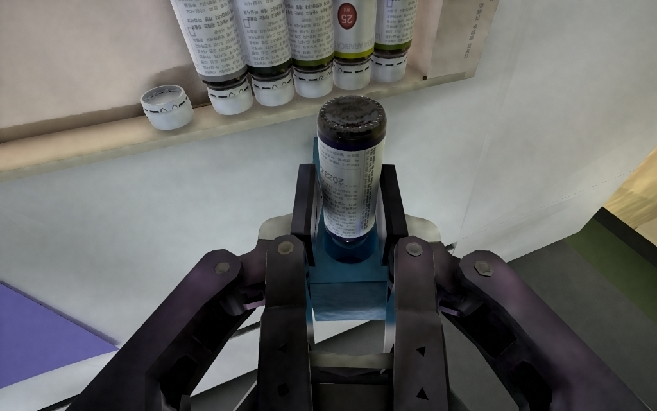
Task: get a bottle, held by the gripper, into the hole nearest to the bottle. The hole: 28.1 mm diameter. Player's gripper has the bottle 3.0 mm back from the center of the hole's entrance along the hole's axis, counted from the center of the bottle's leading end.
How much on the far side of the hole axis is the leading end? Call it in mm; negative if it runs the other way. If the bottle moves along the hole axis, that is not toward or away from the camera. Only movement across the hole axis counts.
1.9
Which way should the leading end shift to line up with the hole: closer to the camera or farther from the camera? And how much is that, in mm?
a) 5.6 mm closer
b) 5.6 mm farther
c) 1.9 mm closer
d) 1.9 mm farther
c
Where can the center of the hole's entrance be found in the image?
(349, 239)
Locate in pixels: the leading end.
(348, 233)
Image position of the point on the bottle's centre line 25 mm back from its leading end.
(349, 201)
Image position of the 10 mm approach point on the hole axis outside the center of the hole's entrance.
(349, 227)
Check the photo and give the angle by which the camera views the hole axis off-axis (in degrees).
35
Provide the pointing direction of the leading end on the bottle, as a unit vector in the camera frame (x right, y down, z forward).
[0.04, 0.65, 0.76]
